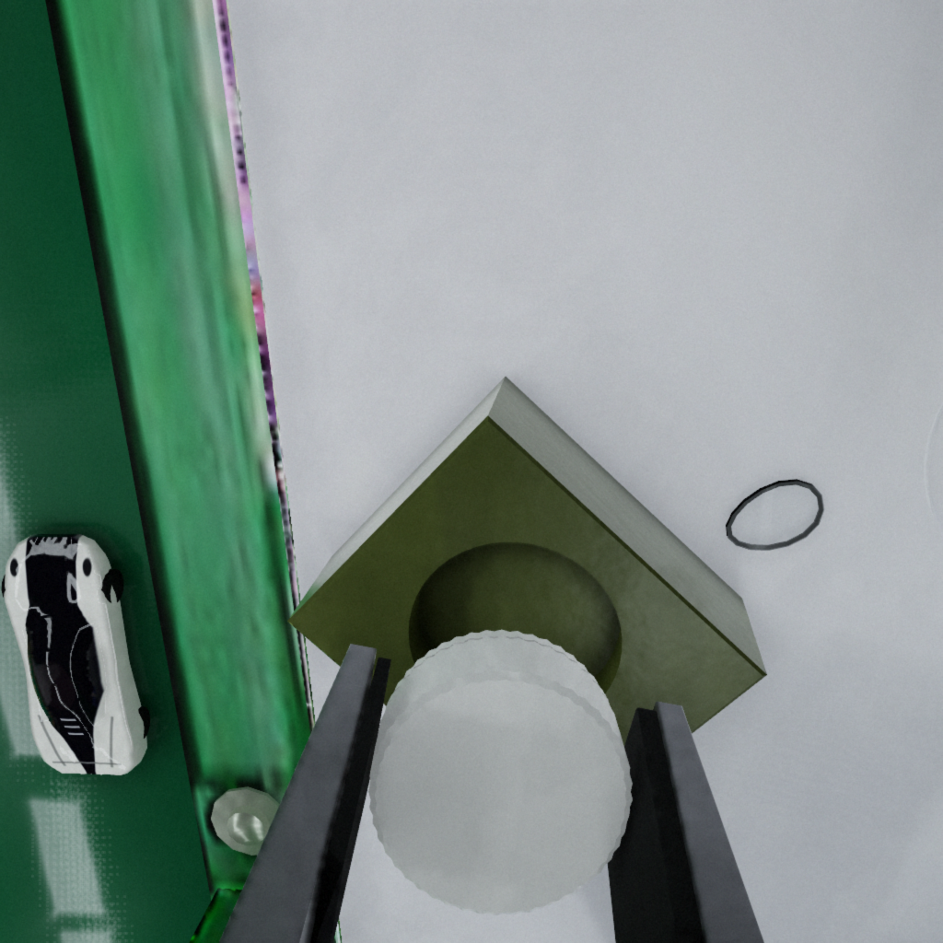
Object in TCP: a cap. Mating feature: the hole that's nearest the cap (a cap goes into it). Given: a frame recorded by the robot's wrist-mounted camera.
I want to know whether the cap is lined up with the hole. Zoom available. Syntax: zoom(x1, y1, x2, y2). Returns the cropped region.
zoom(210, 440, 670, 900)
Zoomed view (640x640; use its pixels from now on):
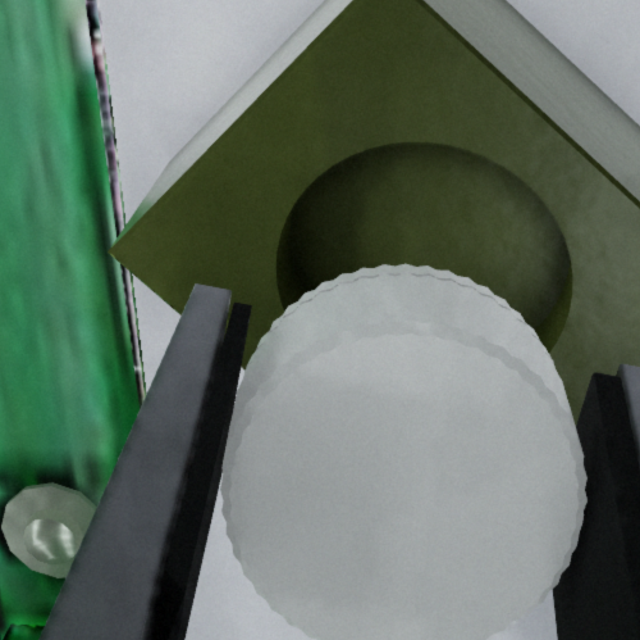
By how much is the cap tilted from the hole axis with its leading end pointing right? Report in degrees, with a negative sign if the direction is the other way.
-6
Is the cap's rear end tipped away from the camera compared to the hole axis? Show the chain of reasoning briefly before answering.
Leading end at (400, 419)
10 mm back along its center line: (402, 460)
If it were straight, that would be at (390, 472)
The difference has a component of 13.2 px towards the camera
At about 7.61 px/mm, that's 13.2 / 7.61 = 1.7 mm
Its rear end leans asin(1.7 / 10) = 10° that way, so its leading end points away from the camera
Answer: No
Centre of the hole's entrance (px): (422, 279)
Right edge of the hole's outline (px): (570, 308)
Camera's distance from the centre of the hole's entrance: 18.6 cm
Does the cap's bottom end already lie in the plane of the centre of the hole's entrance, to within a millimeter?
No
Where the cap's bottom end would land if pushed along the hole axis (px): (425, 279)
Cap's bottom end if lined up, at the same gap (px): (396, 419)
